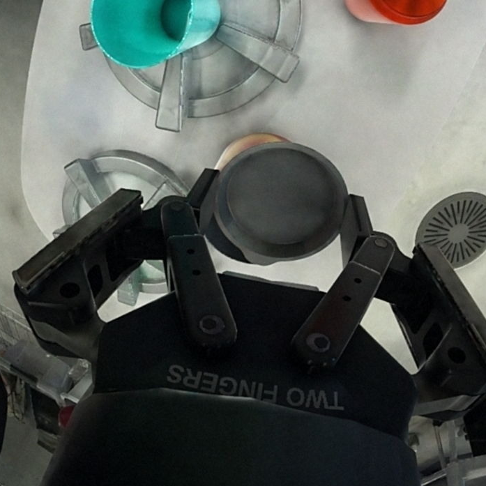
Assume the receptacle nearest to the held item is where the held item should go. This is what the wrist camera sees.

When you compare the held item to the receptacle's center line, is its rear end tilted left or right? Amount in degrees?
Right, 0.9 degrees
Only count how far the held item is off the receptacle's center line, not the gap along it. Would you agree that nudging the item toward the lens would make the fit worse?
Yes
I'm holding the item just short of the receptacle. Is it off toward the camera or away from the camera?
It's off toward the camera.
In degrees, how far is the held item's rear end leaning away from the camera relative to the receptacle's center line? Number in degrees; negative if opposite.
0.0
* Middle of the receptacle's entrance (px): [252, 220]
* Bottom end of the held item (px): [281, 198]
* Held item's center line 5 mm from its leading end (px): [280, 203]
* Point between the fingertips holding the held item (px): [282, 192]
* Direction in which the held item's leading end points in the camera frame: [0.06, -0.38, 0.92]
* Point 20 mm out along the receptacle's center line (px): [247, 241]
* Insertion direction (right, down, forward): [0.08, -0.38, 0.92]
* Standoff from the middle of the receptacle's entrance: 5.7 mm
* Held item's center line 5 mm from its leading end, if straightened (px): [280, 203]
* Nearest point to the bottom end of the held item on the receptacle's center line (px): [251, 225]
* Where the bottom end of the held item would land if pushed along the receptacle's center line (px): [281, 193]
